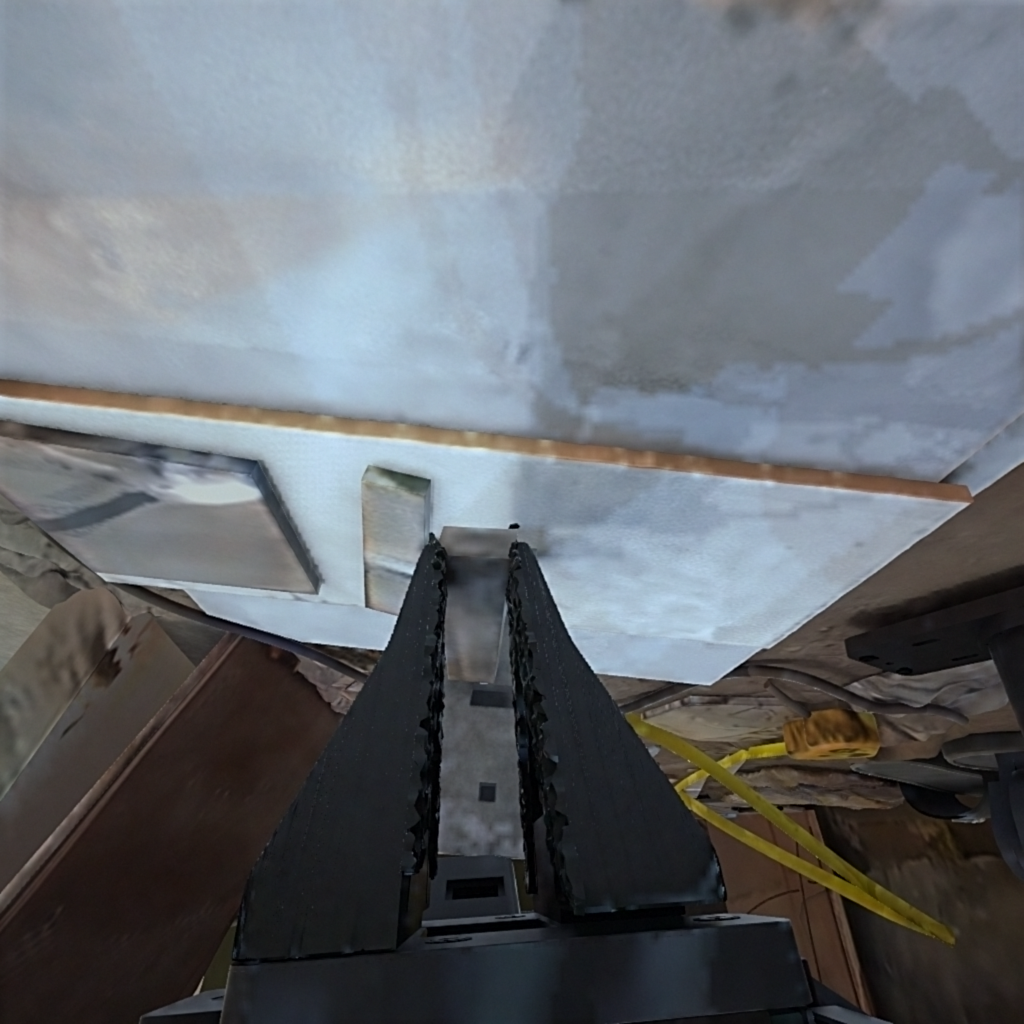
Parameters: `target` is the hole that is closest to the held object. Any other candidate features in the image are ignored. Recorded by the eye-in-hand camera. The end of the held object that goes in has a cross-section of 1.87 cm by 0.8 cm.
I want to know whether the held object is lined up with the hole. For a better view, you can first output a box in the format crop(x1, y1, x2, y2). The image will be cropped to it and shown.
crop(390, 610, 530, 750)
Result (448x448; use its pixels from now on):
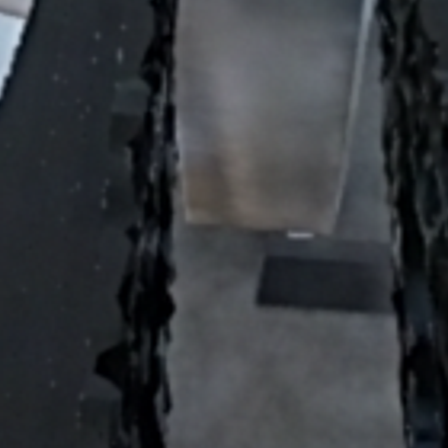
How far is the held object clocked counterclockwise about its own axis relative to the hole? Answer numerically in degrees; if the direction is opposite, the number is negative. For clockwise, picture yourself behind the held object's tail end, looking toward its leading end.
-3
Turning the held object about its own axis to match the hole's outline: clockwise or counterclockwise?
Counterclockwise
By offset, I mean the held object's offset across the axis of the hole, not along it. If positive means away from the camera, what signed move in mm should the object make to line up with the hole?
-7 mm
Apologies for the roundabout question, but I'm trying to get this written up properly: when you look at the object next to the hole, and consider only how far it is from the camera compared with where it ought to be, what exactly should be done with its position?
Move it closer to the camera
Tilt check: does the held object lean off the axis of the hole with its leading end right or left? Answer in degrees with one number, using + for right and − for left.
1
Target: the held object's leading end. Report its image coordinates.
[266, 199]
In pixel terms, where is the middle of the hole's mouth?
[333, 274]
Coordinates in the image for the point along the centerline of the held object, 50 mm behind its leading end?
[268, 54]
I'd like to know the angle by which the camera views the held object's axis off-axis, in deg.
16 deg
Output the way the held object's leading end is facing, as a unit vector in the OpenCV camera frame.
[-0.06, 0.53, 0.85]
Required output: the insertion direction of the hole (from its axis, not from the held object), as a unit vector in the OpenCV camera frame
[-0.07, 0.54, 0.84]
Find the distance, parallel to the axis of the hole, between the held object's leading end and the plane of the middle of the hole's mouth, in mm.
Can't tell exactly from nearly end-on: roughly 0 to 15 mm. A side view would settle it.
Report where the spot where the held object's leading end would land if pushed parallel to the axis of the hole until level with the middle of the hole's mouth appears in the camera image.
[266, 210]
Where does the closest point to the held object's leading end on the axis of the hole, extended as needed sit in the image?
[335, 264]
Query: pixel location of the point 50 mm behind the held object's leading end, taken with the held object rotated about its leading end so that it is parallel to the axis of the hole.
[274, 49]
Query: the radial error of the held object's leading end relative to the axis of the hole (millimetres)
11 mm
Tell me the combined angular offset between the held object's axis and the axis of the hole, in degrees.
1 deg
